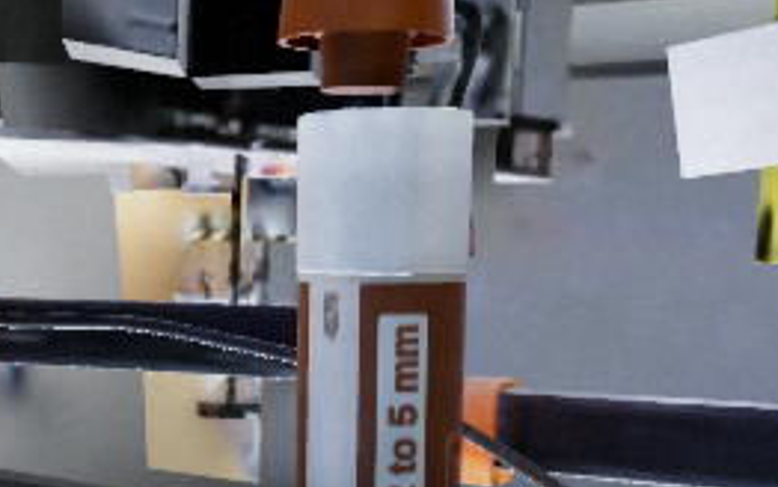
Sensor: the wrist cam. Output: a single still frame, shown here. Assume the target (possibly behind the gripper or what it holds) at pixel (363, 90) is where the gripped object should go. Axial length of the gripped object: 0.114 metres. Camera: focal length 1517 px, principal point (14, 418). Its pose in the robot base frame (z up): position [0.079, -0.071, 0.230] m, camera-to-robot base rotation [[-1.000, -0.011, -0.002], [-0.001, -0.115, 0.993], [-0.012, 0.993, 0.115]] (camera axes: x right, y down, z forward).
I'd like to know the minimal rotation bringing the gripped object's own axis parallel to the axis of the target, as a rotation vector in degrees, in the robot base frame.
[0, 1, 0]
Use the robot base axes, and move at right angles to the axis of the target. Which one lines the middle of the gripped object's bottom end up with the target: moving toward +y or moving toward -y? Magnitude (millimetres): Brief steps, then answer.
Move to the right ≈ -2.3 mm, along [-0.97, -0.23, 0.00]
Move further from the camera ≈ 5.8 mm, along [-0.23, 0.97, 0.00]
y: -2.3 × -0.23 + 5.8 × 0.97 = 6.2 mm
So: +y, 6.2 mm
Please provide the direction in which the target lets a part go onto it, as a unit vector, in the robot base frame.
[0.00, 0.00, -1.00]
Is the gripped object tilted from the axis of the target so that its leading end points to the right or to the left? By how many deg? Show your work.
Leading end at (384, 113)
30 mm back along its center line: (378, 398)
If it were straight, that would be at (373, 398)
The difference has a component of 5.4 px to the right
At about 9.59 px/mm, that's 5.4 / 9.59 = 0.6 mm
Its tail end leans asin(0.6 / 30) = 1° that way, so its leading end points to the left
So: left, 1°
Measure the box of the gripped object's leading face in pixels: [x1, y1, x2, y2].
[297, 106, 472, 120]
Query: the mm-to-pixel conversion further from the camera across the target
0.9
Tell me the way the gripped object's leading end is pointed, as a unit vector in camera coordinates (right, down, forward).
[-0.01, -0.99, -0.12]
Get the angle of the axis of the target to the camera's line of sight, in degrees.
84°
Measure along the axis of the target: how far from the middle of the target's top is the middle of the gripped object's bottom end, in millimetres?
3.0 mm
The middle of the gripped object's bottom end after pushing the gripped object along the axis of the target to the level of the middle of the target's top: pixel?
(385, 84)
